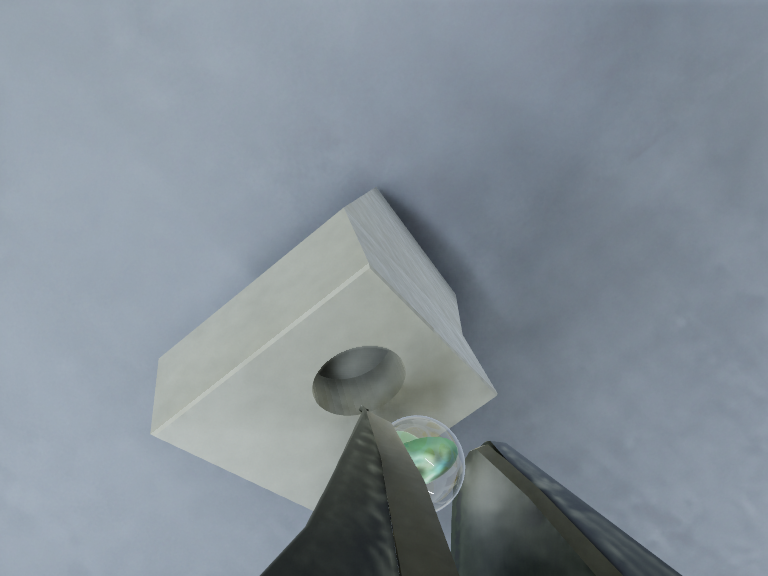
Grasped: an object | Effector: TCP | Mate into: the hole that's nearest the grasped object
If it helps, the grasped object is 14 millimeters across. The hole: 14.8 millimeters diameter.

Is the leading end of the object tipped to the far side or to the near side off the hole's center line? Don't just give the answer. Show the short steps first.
If it were straight, the object would be seen about 53° from end-on
It's seen about 57° from end-on
Its tail end leans 57 - 53 = 4° to the far side, so its leading end points to the near side
=> Near side

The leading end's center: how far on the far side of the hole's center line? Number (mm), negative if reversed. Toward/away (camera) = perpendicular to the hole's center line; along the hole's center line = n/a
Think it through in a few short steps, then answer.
Leading end at (403, 425), hole at (359, 382)
Gap along the axis ≈ 4.6 mm
Pushed straight in, it lands at (395, 404)
Its miss has a component of 32.7 px to the far side
Scale that way ≈ 4.15 px/mm
Offset = 32.7 / 4.15 = 7.9 mm
=> 7.9

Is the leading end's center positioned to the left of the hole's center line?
No

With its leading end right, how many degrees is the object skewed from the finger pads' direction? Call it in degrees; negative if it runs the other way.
-20
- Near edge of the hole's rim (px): (347, 349)
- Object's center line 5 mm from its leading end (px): (413, 452)
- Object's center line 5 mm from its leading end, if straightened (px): (413, 451)
